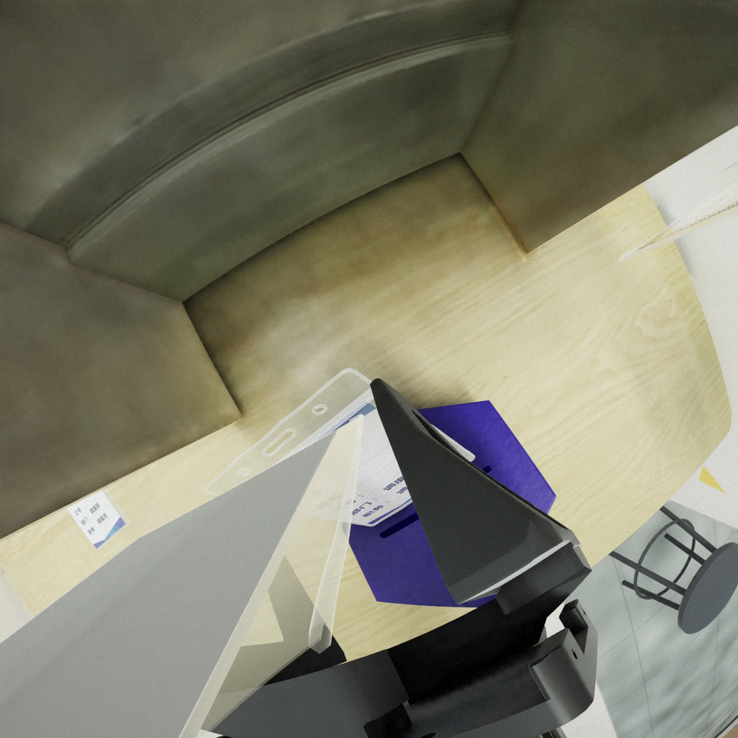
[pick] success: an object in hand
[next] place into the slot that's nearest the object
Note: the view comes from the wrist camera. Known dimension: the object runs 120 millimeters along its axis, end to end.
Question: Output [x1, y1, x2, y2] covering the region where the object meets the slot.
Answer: [180, 290, 560, 670]
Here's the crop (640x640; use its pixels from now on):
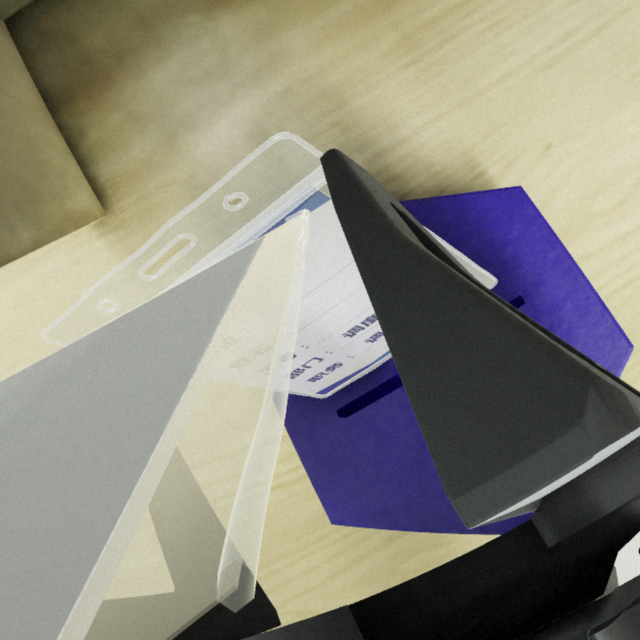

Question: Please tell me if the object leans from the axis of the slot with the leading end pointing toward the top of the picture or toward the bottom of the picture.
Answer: Down

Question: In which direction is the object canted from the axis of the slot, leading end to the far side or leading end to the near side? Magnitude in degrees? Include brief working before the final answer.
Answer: If it were straight, the object would be seen about 19° from end-on
It's seen about 26° from end-on
Its rear end leans 26 - 19 = 7° to the far side, so its leading end points to the near side
Answer: Near side, 7°

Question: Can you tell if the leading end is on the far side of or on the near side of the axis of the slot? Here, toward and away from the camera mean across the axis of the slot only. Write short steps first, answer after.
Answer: Leading end at (408, 344), slot at (429, 362)
Gap along the axis ≈ 8.2 mm
Pushed straight in, it lands at (416, 346)
Its miss has a component of 16.5 px to the far side
Scale that way ≈ 2.7 px/mm
Offset = 16.5 / 2.7 = 6.1 mm
Answer: Far side

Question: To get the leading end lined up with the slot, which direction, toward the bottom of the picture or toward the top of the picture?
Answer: Down
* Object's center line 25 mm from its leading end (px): (374, 333)
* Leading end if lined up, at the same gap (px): (422, 360)
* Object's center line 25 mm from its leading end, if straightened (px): (383, 337)
